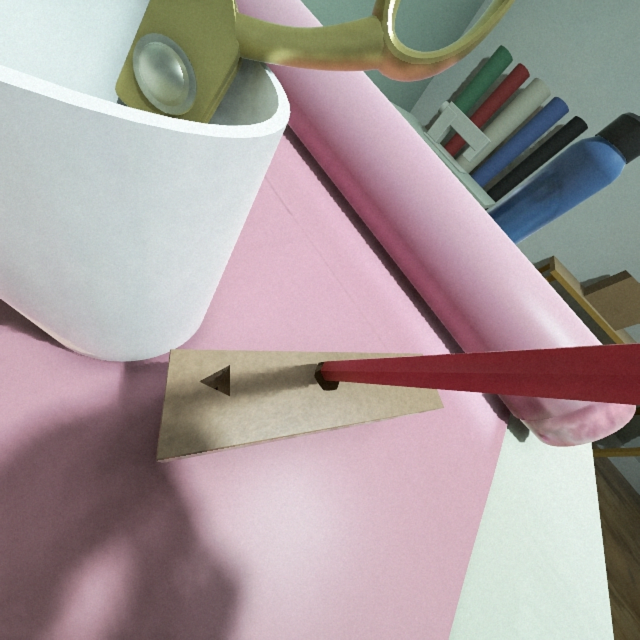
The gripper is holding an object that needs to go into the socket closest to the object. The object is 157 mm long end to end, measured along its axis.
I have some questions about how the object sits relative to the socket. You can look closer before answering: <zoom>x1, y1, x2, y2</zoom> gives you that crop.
<zoom>300, 320, 400, 420</zoom>
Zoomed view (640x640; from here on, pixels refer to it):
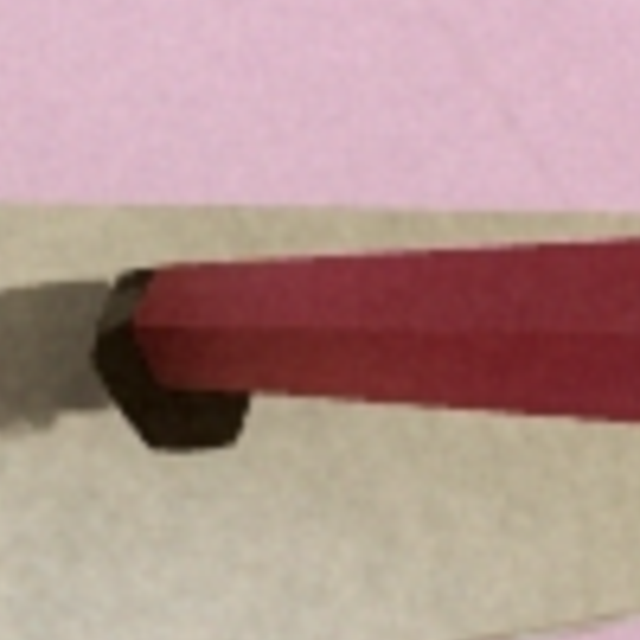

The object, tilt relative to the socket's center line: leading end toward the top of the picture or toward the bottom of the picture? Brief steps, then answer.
Leading end at (189,324)
30 mm back along its center line: (533,327)
If it were straight, that would be at (502,133)
The difference has a component of 180.5 px toward the bottom of the picture
At about 21.77 px/mm, that's 180.5 / 21.77 = 8.3 mm
Its tail end leans asin(8.3 / 30) = 16° that way, so its leading end points toward the top of the picture
Answer: Up

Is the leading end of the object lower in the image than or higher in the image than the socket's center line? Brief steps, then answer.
Leading end at (189,324), socket at (177,357)
Gap along the axis ≈ 1.8 mm
Pushed straight in, it lands at (175,332)
Its miss has a component of 21.9 px toward the top of the picture
Scale that way ≈ 15.86 px/mm
Offset = 21.9 / 15.86 = 1.4 mm
Answer: Higher

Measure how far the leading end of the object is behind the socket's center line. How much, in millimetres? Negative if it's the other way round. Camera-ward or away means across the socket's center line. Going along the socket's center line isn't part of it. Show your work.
Leading end at (189,324), socket at (177,357)
Gap along the axis ≈ 1.8 mm
Pushed straight in, it lands at (175,332)
Its miss has a component of 9.7 px away from the viewer
Scale that way ≈ 12.65 px/mm
Offset = 9.7 / 12.65 = 0.8 mm
Answer: 0.8

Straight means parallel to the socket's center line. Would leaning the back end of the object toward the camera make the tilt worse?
Yes

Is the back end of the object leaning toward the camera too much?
Yes

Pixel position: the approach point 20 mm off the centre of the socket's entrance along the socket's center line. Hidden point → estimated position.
(363,249)

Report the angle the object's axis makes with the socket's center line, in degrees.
18 deg
